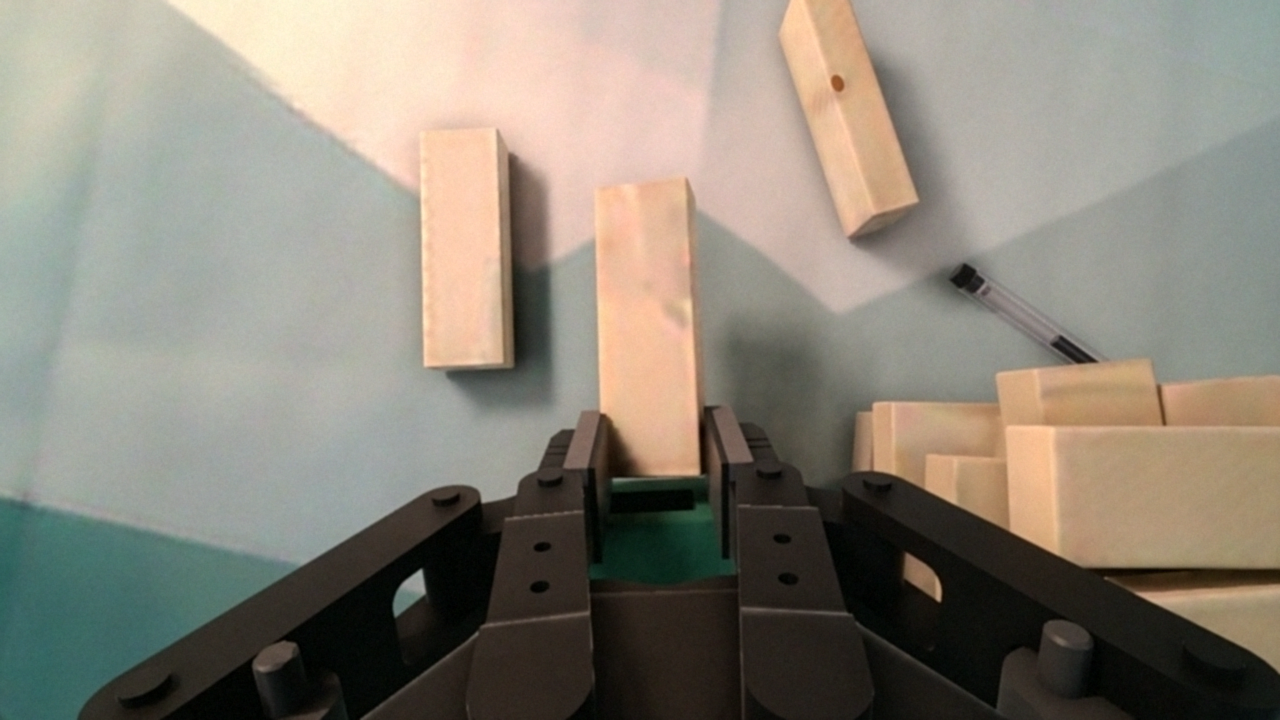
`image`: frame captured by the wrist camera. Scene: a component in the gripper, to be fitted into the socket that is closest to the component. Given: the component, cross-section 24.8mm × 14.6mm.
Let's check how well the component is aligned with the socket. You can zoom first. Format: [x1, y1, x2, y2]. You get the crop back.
[460, 100, 940, 580]
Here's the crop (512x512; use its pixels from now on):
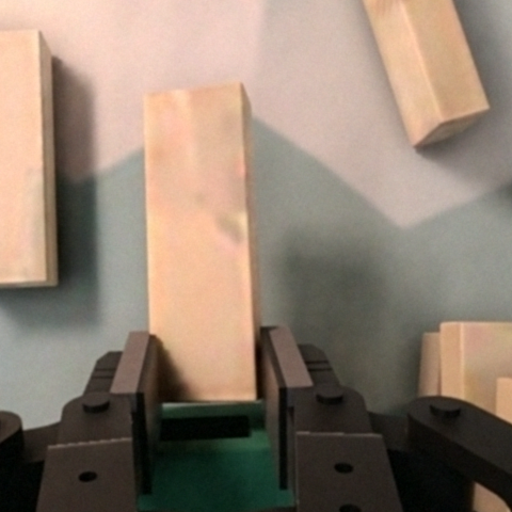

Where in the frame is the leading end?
(210, 401)

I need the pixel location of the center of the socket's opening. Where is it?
(196, 427)

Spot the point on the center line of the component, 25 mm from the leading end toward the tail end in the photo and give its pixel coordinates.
(205, 296)

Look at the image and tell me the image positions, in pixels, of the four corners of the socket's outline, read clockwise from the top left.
(144, 419), (247, 414), (253, 437), (139, 442)

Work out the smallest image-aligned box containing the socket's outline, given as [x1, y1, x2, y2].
[139, 414, 253, 442]

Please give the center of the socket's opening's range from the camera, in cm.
15.9 cm

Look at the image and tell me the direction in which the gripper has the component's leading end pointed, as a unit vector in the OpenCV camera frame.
[0.04, 0.99, -0.13]

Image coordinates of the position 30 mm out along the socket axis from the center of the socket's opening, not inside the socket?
(190, 303)

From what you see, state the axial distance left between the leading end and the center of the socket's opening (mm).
6.3

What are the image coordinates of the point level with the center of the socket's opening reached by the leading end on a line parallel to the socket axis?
(211, 426)

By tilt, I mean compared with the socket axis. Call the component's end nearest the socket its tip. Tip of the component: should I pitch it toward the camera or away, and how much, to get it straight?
Away, 14°

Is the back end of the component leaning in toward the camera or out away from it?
away

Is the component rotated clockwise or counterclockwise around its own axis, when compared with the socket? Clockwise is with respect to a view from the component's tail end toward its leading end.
clockwise

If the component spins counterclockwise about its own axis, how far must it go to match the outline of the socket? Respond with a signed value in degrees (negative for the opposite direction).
13

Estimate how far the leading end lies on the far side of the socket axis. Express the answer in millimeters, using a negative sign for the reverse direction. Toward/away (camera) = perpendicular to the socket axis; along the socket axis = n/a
0.4

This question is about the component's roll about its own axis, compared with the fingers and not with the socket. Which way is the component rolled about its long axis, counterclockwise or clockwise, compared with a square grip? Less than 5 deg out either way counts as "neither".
clockwise
